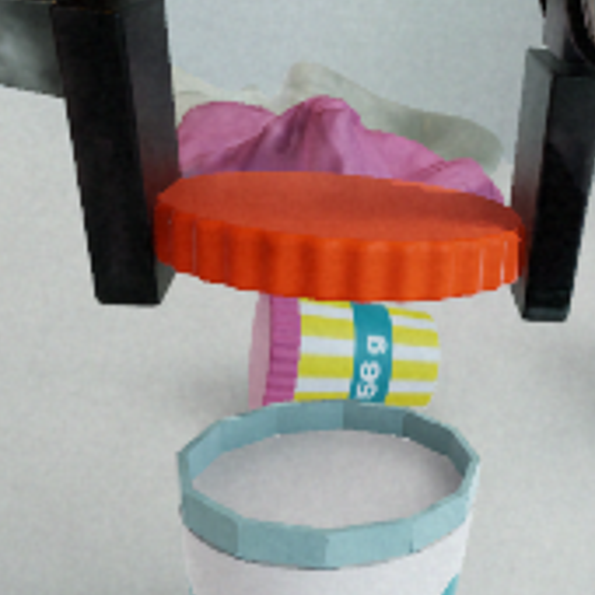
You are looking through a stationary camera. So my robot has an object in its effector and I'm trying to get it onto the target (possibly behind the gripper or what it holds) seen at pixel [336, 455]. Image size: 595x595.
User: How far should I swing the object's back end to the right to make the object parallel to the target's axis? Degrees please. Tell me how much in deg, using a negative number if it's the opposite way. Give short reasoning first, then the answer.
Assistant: Leading end at (351, 253)
10 mm back along its center line: (352, 186)
If it were straight, that would be at (354, 186)
The difference has a component of 1.8 px to the left
At about 7.32 px/mm, that's 1.8 / 7.32 = 0.2 mm
Its back end leans asin(0.2 / 10) = 1° that way, so its leading end points to the right
Final answer: 1
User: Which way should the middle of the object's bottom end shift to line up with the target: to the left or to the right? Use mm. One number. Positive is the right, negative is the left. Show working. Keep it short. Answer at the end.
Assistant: Leading end at (351, 253), target at (336, 455)
Gap along the axis ≈ 33.4 mm
Pushed straight on, it lands at (342, 453)
Its miss has a component of 5.7 px to the right
Scale that way ≈ 6.57 px/mm
Offset = 5.7 / 6.57 = 0.9 mm
Final answer: -0.9
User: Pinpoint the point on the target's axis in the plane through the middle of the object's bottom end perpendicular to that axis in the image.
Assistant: (345, 254)
